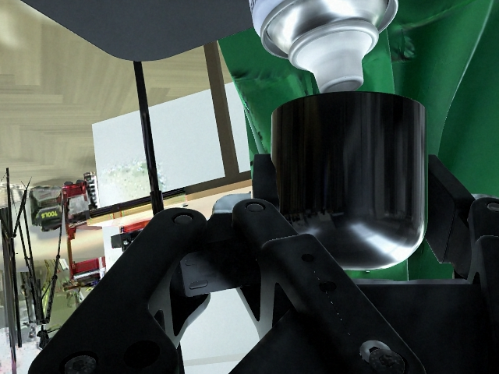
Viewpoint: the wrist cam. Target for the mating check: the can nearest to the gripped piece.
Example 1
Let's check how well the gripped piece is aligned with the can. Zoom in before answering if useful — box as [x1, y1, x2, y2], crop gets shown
[210, 60, 460, 310]
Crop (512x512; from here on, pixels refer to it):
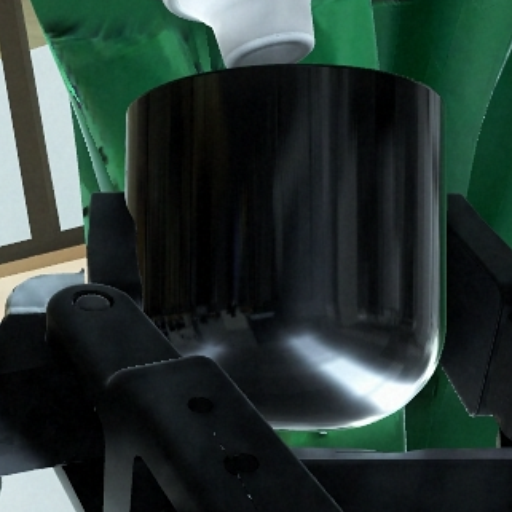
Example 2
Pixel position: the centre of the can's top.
(270, 58)
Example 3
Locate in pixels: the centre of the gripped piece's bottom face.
(281, 117)
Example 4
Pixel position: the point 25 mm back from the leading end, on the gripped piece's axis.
(279, 261)
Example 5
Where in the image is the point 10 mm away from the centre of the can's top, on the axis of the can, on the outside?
(282, 113)
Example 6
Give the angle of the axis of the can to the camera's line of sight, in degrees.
70 degrees
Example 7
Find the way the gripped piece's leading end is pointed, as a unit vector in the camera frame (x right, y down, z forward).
[0.04, -0.99, 0.15]
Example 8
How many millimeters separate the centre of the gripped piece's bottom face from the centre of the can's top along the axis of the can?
10 mm
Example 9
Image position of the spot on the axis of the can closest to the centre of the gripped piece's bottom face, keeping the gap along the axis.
(283, 114)
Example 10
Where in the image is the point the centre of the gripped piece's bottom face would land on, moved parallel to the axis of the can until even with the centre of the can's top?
(268, 62)
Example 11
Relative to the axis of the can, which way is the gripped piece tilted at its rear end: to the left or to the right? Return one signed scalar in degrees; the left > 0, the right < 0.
12
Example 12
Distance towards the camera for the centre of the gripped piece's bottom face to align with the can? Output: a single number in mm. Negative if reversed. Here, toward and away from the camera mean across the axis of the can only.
2
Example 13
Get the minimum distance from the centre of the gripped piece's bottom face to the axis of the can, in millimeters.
2 mm
